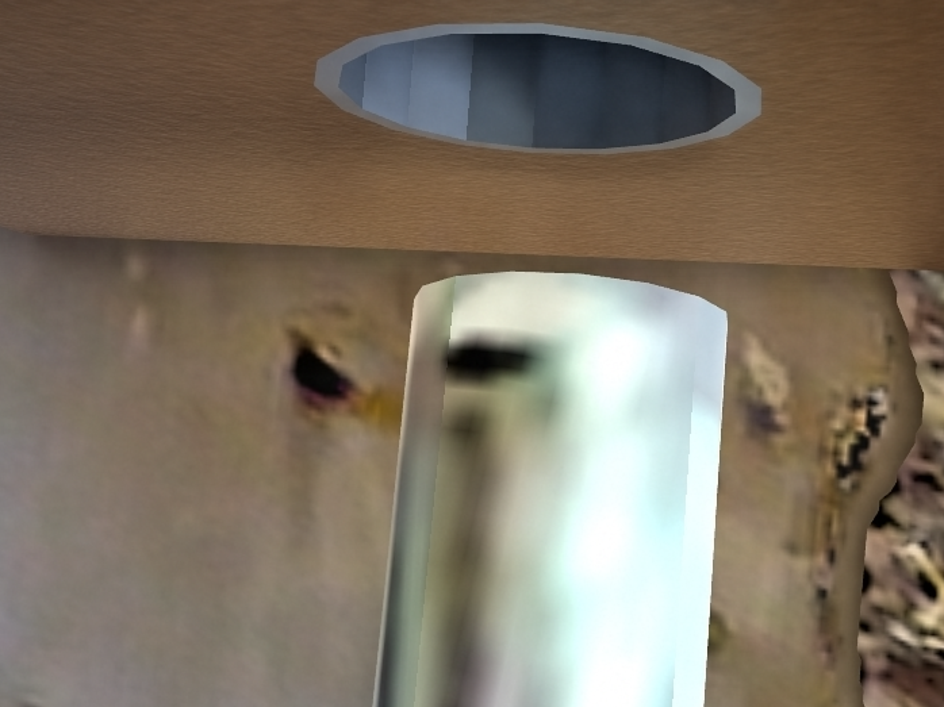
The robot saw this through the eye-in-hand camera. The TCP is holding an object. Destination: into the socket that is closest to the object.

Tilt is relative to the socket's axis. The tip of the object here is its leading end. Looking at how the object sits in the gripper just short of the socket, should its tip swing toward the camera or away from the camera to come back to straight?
Its tip should swing 6.5° toward the camera.
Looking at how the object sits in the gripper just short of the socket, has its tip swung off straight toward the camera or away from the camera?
Its tip has swung 6.5° away from the camera.
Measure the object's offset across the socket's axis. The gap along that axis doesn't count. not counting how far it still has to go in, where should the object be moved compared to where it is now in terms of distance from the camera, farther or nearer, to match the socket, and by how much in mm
nearer, 8.1 mm
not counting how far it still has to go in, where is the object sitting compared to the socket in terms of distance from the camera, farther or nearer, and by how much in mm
farther, 8.1 mm
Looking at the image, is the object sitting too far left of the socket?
No
